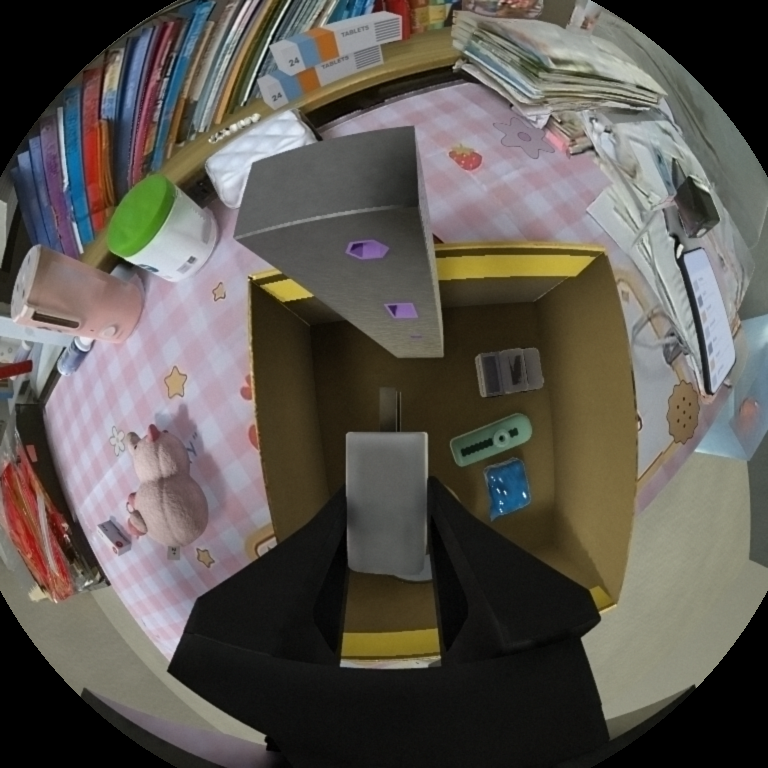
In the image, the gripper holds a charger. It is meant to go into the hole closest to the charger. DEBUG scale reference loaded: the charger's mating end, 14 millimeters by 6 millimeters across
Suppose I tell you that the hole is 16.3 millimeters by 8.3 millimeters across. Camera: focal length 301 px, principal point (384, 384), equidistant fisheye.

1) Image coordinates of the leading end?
(390, 389)
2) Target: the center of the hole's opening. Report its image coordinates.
(402, 311)
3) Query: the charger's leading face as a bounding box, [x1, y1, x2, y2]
[379, 386, 400, 392]
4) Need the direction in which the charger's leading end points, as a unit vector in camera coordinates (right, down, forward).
[0.00, -0.99, 0.17]
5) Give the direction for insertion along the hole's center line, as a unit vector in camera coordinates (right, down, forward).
[0.01, -1.00, 0.04]
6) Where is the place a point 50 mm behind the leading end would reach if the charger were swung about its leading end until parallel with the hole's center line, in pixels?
(388, 516)
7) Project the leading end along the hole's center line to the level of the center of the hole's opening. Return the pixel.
(391, 313)
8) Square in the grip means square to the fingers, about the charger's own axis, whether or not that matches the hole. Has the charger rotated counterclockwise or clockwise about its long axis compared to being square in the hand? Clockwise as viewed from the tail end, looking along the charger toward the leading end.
Counterclockwise
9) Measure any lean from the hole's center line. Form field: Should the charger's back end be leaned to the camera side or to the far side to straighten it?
The back end should be leaned 7° to the far side.
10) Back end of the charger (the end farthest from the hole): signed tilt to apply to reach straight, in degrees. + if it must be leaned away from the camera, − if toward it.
7°
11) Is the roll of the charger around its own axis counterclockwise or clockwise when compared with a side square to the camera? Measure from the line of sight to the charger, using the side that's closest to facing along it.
Counterclockwise
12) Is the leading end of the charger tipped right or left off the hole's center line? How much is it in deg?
Left, 1°
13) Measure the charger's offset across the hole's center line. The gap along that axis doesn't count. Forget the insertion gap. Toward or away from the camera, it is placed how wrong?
Too far away from the camera
